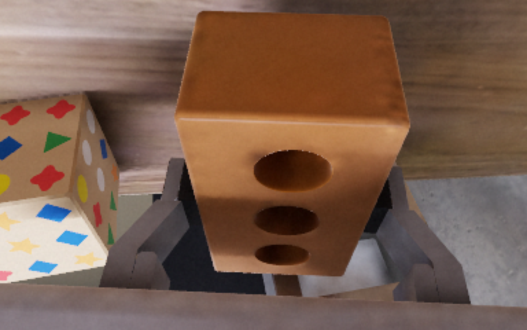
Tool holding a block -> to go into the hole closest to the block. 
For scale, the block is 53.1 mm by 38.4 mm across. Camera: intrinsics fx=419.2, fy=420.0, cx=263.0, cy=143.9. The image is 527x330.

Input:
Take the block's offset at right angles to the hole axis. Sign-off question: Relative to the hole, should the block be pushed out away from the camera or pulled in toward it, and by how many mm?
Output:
Out away from the camera, 10.3 mm

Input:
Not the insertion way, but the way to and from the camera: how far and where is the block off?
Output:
10.3 mm too close to the camera

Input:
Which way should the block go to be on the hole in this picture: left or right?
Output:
right

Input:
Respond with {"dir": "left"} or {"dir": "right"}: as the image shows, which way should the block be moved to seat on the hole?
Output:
{"dir": "right"}

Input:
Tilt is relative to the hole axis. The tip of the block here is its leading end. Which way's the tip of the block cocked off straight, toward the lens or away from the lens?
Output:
Away

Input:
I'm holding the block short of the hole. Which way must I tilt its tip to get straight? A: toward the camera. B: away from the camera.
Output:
A

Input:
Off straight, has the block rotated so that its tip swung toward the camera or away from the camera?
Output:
Away from the camera

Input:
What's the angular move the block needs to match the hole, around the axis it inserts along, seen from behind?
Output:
13 degrees counterclockwise
